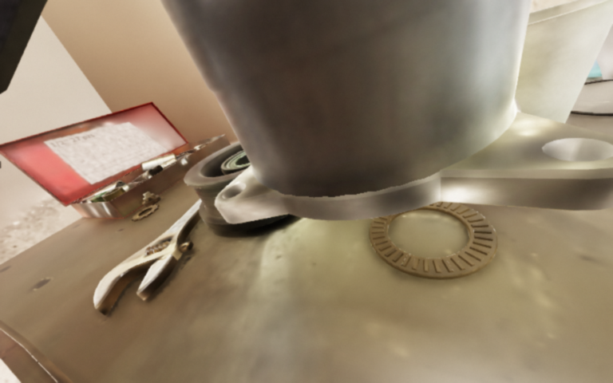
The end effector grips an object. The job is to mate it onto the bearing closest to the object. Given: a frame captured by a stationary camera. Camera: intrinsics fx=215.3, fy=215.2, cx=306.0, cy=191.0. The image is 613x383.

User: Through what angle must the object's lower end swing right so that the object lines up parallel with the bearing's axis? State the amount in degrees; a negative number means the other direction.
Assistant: -0.7

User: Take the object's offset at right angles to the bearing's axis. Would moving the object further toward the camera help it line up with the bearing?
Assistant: Yes

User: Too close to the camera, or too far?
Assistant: Too far.

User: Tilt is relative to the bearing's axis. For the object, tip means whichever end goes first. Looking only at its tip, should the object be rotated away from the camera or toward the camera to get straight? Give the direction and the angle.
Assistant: Toward the camera, 3.5°

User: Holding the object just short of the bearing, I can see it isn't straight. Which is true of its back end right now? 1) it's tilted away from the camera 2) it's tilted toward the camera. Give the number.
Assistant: 2

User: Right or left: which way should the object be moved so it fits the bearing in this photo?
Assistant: right

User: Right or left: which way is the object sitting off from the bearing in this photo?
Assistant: left

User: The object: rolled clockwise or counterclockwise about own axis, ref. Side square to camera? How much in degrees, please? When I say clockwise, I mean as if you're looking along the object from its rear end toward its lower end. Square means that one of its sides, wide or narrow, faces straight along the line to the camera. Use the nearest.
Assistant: 7.4 degrees clockwise
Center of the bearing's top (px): (424, 228)
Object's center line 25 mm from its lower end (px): (358, 95)
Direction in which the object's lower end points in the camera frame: [0.32, 0.79, 0.52]
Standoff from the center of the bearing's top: 57.7 mm
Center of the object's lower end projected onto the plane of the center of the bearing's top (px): (380, 223)
